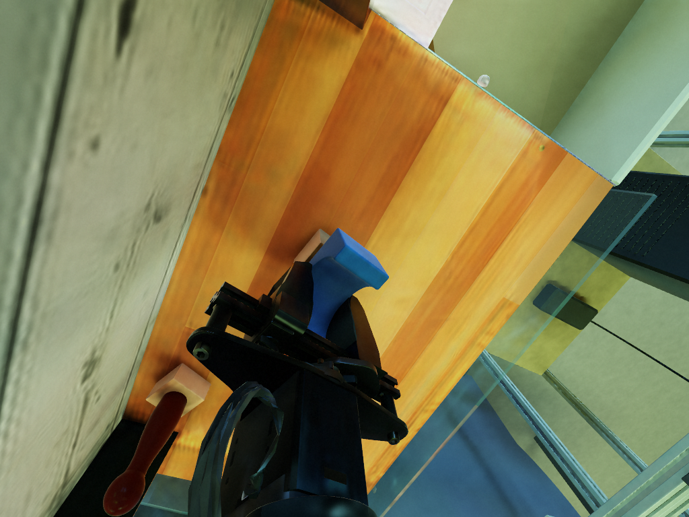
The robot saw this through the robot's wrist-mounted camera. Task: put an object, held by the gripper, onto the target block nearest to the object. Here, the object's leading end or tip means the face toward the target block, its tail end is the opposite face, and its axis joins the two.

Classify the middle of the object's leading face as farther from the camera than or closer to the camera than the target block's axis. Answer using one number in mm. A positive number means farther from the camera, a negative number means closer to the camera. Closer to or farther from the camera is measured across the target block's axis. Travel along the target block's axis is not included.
2.1
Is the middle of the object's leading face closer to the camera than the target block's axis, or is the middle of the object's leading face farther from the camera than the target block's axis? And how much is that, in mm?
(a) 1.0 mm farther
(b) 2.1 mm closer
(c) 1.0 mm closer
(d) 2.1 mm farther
d
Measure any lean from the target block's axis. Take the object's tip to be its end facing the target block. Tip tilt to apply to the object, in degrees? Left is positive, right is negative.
-5°
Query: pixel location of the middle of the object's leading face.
(324, 280)
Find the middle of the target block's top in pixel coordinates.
(324, 274)
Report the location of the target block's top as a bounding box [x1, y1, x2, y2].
[289, 241, 358, 304]
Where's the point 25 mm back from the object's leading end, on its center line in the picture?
(330, 302)
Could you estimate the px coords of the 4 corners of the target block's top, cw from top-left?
(320, 241), (358, 269), (327, 304), (289, 278)
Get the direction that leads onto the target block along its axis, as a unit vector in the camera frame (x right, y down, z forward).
[-0.09, -0.37, 0.93]
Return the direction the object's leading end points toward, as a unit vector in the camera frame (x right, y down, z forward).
[-0.17, -0.38, 0.91]
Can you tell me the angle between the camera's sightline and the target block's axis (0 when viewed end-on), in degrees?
25 degrees
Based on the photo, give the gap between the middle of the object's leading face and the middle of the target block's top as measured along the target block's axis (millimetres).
4.0 mm
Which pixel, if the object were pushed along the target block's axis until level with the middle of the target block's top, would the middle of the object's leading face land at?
(324, 277)
